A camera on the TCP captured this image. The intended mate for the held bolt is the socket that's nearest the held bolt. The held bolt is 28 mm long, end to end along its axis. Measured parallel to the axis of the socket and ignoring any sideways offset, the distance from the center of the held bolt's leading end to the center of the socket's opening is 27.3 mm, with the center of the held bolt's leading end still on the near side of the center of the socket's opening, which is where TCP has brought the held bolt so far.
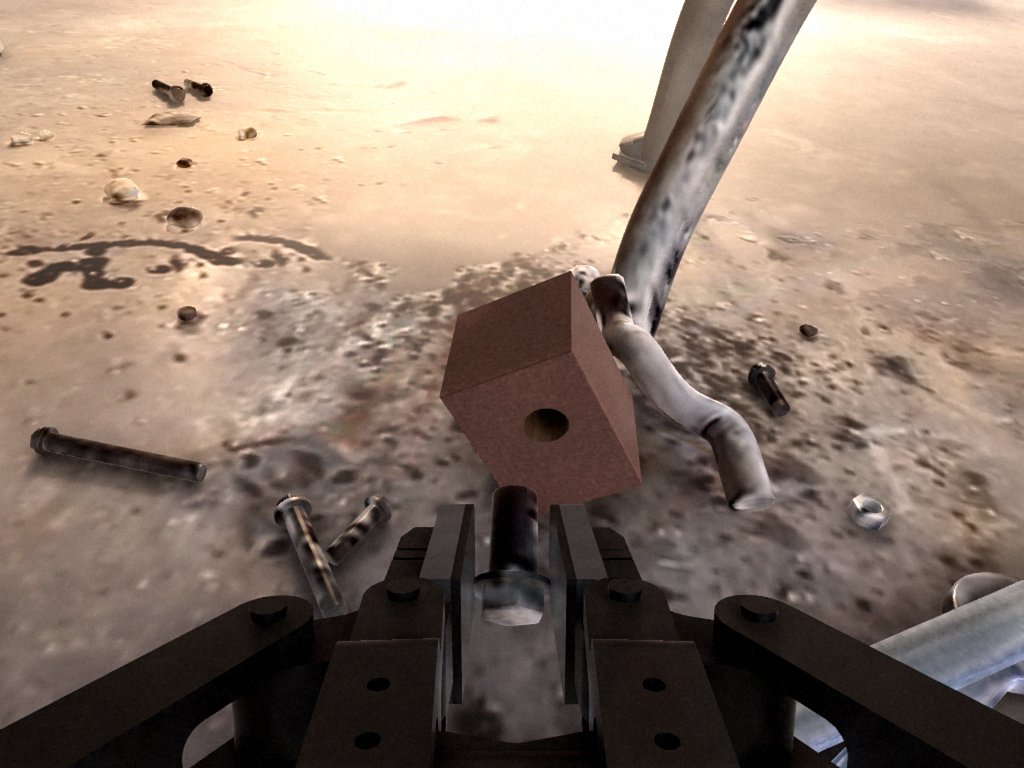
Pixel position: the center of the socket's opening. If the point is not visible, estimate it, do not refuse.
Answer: [546, 425]

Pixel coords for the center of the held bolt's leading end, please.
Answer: [515, 494]

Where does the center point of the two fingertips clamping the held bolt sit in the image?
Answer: [512, 562]

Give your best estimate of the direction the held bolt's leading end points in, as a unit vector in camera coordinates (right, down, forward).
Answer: [0.05, -0.80, 0.59]

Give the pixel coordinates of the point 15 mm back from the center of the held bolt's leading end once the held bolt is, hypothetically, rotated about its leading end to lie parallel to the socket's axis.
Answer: [511, 546]

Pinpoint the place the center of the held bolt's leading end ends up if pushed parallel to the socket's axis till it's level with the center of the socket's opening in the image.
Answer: [521, 417]

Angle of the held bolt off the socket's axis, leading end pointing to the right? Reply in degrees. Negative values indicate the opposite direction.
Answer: -1

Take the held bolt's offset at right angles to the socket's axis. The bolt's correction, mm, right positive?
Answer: 6.4 mm

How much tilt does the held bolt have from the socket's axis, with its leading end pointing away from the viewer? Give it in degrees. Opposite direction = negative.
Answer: -17

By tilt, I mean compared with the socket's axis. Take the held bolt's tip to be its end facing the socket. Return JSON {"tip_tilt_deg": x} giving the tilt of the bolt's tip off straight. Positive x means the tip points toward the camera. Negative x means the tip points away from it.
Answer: {"tip_tilt_deg": 17}

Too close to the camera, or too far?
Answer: Too close.

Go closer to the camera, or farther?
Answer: Farther.
